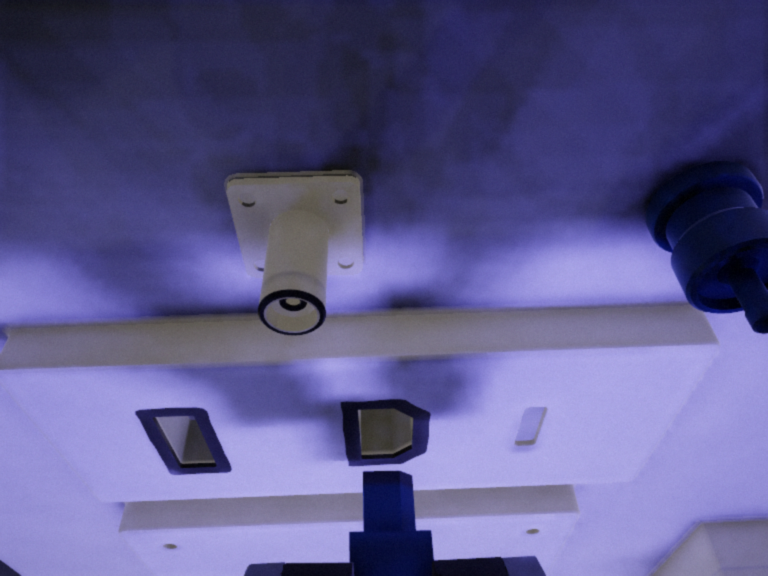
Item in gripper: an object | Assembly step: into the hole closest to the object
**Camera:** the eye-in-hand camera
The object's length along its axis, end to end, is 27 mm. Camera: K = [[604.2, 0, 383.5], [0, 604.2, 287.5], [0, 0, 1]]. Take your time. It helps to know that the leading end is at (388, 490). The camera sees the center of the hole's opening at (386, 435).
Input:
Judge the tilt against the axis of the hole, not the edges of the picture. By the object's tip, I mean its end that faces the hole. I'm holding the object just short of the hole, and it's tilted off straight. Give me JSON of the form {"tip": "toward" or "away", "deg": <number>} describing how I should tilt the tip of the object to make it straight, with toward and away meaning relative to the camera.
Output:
{"tip": "away", "deg": 3}
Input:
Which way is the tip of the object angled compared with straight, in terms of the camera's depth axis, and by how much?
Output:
Toward the camera, 3°
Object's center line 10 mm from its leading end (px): (390, 549)
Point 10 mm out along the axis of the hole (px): (388, 486)
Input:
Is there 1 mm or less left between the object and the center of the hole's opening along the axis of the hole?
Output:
No
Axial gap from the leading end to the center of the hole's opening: 10.8 mm
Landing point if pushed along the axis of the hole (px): (386, 434)
